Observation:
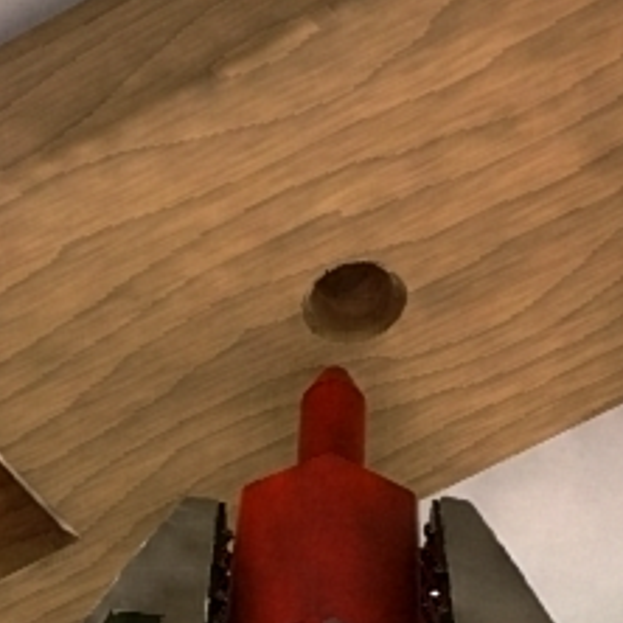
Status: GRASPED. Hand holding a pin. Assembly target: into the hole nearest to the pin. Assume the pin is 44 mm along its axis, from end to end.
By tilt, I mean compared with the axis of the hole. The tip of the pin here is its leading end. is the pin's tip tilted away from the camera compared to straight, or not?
yes
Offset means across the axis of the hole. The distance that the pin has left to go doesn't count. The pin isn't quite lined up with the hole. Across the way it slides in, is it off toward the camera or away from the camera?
away
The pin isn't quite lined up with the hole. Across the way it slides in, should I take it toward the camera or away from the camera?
toward
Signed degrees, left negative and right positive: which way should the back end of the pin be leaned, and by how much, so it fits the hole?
+11°
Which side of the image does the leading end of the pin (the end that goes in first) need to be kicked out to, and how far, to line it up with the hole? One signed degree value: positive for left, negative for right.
11°
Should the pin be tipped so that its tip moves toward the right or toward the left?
Its tip should move toward the left.
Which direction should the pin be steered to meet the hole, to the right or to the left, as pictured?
It should be steered to the right.
